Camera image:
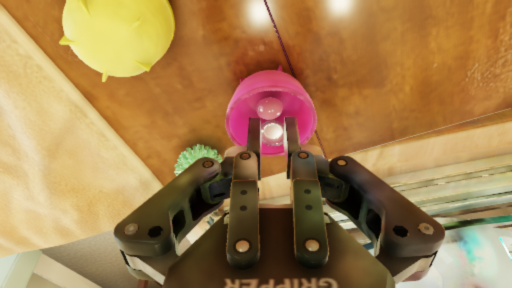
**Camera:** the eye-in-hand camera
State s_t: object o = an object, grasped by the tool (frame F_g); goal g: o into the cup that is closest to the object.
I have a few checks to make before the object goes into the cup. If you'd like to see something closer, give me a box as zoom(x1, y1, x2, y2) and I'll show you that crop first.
zoom(180, 40, 350, 210)
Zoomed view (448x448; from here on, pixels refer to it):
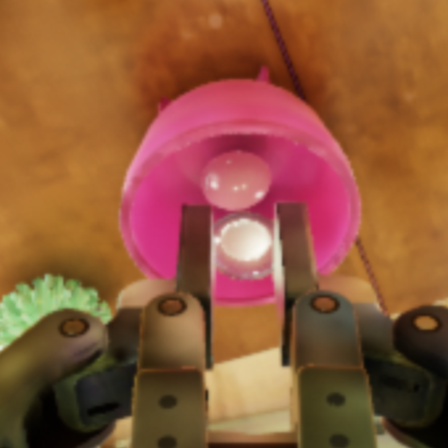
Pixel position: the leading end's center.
(245, 240)
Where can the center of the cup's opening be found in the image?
(240, 225)
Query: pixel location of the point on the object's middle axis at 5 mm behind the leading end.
(245, 251)
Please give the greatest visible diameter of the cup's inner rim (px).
222
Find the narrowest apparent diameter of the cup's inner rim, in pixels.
167
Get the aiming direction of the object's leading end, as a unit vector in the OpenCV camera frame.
[0.03, -0.53, 0.84]
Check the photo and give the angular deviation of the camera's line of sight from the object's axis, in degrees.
30
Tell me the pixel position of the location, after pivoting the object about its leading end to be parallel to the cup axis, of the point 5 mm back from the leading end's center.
(246, 254)
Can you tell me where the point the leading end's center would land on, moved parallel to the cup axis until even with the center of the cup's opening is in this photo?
(245, 234)
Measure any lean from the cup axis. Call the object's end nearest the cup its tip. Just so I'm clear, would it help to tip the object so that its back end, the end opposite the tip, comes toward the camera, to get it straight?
No
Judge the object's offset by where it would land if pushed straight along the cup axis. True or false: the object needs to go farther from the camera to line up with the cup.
False
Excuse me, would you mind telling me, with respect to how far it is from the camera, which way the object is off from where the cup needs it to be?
Too far from the camera
